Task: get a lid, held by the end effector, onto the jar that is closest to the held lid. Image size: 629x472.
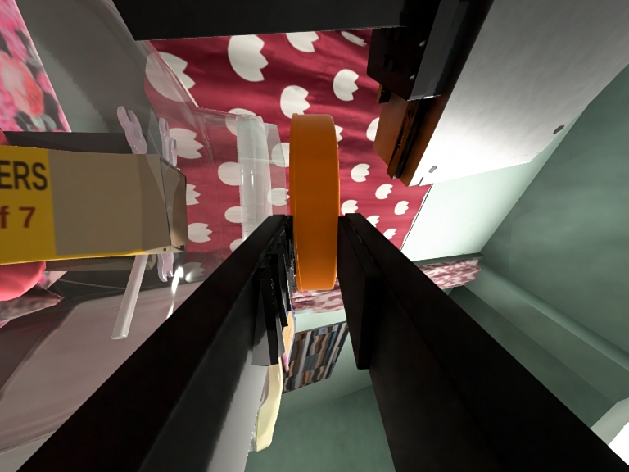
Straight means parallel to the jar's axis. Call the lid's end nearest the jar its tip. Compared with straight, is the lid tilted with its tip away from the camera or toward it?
It's tilted with its tip away from the camera.
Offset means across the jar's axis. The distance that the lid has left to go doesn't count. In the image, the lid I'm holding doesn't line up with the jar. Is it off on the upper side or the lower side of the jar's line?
upper
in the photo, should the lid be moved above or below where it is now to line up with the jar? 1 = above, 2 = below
2
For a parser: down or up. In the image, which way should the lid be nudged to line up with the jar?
down
